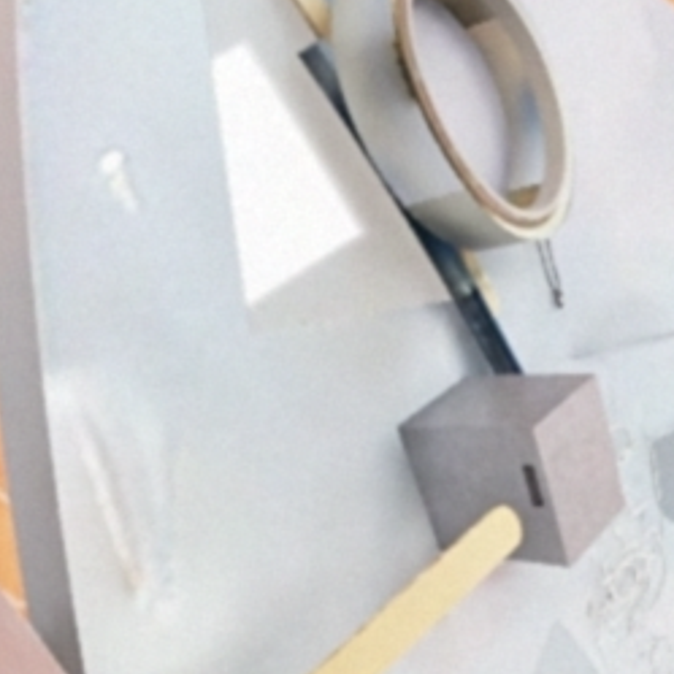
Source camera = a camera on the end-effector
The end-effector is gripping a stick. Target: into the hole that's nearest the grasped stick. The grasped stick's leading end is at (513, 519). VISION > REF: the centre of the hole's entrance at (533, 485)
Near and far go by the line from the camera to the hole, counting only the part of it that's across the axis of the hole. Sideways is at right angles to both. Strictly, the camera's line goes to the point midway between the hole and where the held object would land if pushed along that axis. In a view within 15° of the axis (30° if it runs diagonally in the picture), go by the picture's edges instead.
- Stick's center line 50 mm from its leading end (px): (371, 651)

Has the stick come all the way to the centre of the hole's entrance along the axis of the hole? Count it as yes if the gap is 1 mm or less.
No
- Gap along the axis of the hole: 9 mm
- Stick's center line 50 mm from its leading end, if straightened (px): (375, 653)
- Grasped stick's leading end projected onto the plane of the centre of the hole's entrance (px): (534, 498)
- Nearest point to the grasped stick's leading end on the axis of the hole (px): (511, 506)

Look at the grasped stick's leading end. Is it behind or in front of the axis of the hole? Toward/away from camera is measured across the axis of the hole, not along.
Behind

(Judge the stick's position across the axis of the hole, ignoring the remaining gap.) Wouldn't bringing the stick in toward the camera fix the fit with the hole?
Yes

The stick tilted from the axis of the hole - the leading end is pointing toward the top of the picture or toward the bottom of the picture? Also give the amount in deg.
Down, 1°
